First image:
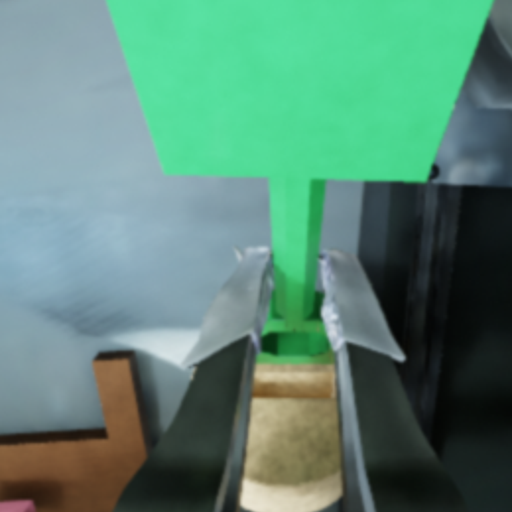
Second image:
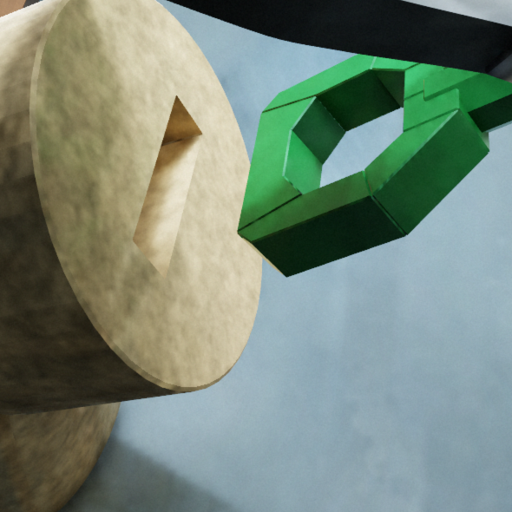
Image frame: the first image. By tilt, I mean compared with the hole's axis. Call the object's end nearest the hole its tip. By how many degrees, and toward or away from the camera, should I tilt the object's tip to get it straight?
11 degrees, toward the camera.

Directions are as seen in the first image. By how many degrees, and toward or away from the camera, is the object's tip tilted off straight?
11 degrees, away from the camera.

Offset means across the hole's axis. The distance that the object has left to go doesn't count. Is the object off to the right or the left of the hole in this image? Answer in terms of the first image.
The right

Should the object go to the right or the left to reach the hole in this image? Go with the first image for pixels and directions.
The left

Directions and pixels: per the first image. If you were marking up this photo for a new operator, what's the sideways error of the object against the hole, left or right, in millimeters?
Right, 3 mm

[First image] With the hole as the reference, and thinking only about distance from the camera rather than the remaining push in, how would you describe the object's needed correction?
Closer to the camera
